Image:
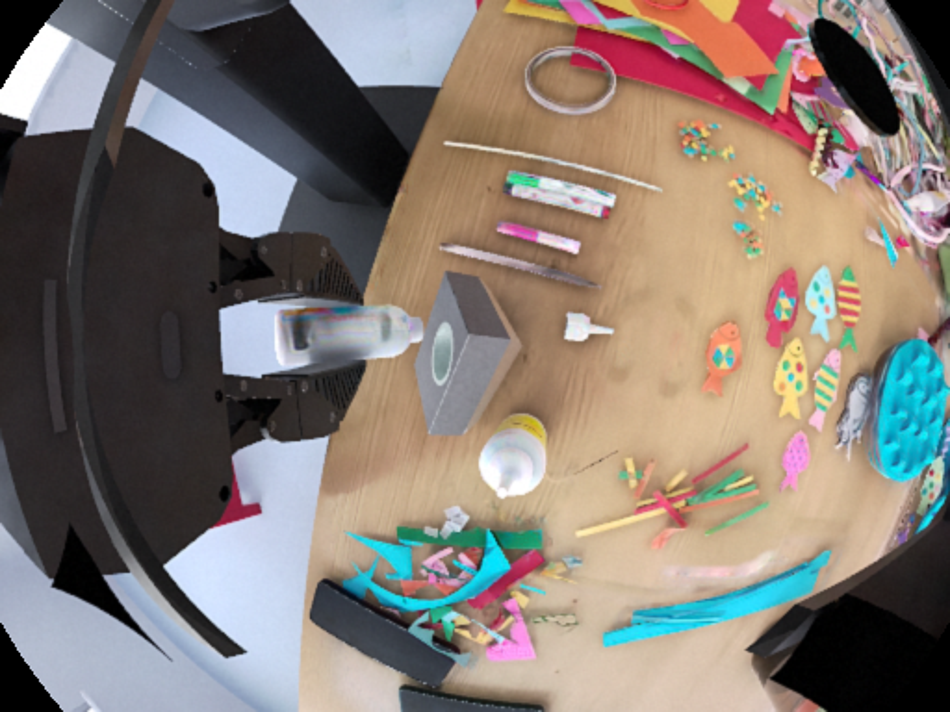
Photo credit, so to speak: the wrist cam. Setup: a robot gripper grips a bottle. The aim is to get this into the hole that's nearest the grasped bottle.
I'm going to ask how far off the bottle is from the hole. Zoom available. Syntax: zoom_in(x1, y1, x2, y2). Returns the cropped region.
zoom_in(230, 250, 510, 530)
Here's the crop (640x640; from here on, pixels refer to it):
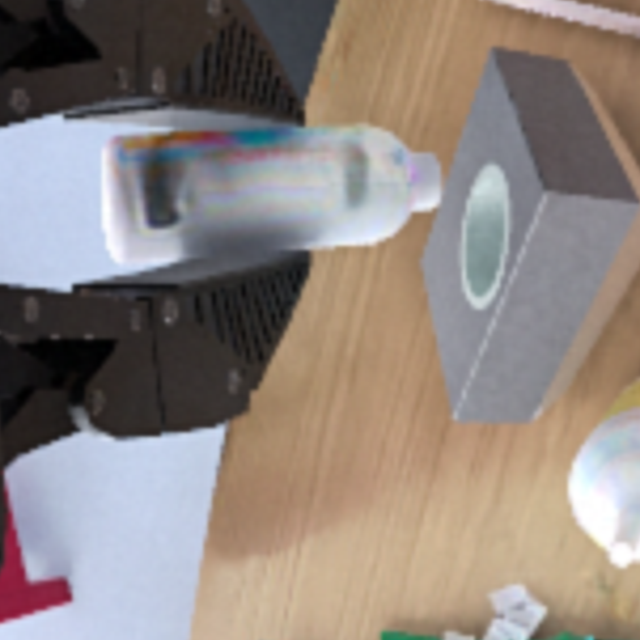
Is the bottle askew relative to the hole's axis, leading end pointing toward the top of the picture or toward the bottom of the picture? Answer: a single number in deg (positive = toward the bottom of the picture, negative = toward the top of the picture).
-9
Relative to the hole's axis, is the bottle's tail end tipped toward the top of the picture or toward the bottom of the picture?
Down
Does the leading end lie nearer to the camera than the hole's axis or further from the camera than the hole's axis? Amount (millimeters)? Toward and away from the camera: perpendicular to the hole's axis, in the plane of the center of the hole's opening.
Can't tell exactly from this view: probably between 3.0 mm further and 18.0 mm further. A closer look or another angle would help.
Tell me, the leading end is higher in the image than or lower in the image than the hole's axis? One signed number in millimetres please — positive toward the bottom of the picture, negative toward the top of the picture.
-13.1
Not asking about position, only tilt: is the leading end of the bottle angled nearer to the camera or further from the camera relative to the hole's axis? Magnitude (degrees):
Further, 11°
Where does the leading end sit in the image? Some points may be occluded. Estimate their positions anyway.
(429, 180)
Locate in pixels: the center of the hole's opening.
(483, 236)
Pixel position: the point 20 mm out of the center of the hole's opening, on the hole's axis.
(409, 228)
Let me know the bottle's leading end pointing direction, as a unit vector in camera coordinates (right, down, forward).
[0.83, -0.08, 0.56]
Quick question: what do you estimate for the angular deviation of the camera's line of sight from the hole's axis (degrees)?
71°
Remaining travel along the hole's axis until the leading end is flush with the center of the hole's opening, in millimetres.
12.7 mm
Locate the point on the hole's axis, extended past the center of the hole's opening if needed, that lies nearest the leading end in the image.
(437, 231)
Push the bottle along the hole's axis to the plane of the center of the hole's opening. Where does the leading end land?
(473, 186)
